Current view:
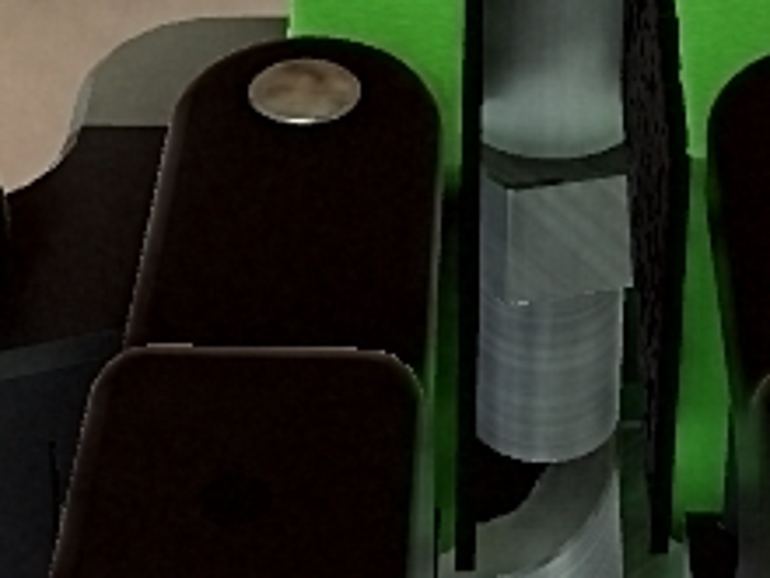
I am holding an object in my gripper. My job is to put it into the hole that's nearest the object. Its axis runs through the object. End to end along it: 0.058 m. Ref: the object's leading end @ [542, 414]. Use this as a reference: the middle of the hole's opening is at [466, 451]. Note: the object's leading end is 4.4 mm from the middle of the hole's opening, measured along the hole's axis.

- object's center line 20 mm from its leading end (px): [548, 166]
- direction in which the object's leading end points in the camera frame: [-0.02, 0.88, 0.48]
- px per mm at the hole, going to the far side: 12.8
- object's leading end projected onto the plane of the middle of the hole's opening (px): [545, 452]
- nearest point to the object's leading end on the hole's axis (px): [462, 413]
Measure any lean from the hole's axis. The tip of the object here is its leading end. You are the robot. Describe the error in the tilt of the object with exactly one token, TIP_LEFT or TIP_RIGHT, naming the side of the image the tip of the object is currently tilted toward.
TIP_LEFT
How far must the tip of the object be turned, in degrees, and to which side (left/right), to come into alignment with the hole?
5 degrees, right
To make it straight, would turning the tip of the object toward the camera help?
No
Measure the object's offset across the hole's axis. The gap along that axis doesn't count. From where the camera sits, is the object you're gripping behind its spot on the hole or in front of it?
In front
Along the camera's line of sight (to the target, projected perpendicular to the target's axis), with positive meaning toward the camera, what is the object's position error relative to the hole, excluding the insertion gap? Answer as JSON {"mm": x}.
{"mm": 0.7}
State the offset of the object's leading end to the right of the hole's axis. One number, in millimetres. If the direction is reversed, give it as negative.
5.2
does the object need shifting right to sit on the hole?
no
